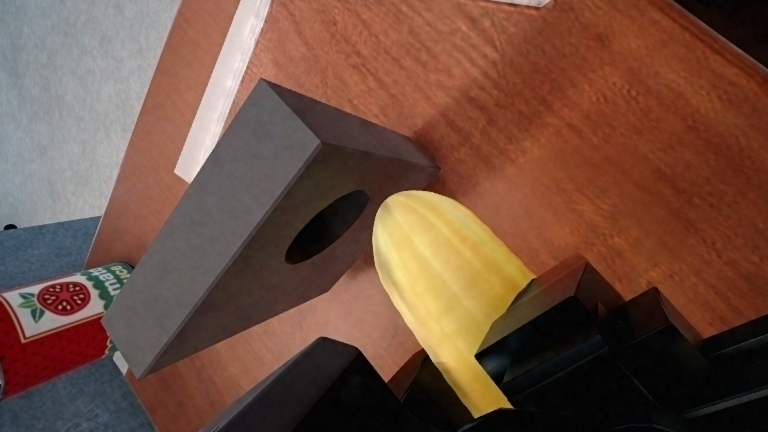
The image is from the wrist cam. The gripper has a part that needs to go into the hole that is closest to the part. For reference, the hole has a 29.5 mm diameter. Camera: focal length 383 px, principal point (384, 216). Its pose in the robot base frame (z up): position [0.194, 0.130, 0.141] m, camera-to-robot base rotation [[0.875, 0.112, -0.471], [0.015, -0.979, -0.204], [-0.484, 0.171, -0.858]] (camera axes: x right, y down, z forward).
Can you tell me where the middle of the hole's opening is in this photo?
(329, 227)

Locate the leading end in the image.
(386, 199)

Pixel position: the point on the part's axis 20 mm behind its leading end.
(442, 264)

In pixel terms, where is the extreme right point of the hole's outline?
(369, 191)

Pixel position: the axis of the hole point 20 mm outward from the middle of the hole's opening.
(376, 281)

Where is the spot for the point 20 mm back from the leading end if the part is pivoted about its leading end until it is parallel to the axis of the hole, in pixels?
(446, 261)

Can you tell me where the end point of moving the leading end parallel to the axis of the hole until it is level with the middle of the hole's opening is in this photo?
(362, 173)

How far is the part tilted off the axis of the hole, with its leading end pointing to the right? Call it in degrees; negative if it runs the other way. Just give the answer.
3

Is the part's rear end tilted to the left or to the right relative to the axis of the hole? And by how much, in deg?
3 degrees left

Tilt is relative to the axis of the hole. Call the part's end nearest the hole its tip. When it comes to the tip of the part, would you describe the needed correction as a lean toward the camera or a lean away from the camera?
Away

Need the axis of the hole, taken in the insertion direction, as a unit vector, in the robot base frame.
[-0.77, 0.64, 0.00]

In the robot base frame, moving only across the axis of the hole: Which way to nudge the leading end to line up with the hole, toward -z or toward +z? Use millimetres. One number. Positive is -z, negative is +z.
4.5

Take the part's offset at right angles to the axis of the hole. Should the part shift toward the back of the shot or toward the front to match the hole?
Toward the back

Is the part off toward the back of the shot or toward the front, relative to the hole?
Toward the front

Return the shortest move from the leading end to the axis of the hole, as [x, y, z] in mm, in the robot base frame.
[-13.4, -16.3, -4.5]

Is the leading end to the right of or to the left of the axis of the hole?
right

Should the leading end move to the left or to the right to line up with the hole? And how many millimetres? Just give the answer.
15.7 mm left

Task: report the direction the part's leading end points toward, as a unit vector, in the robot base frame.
[-0.71, 0.70, 0.05]
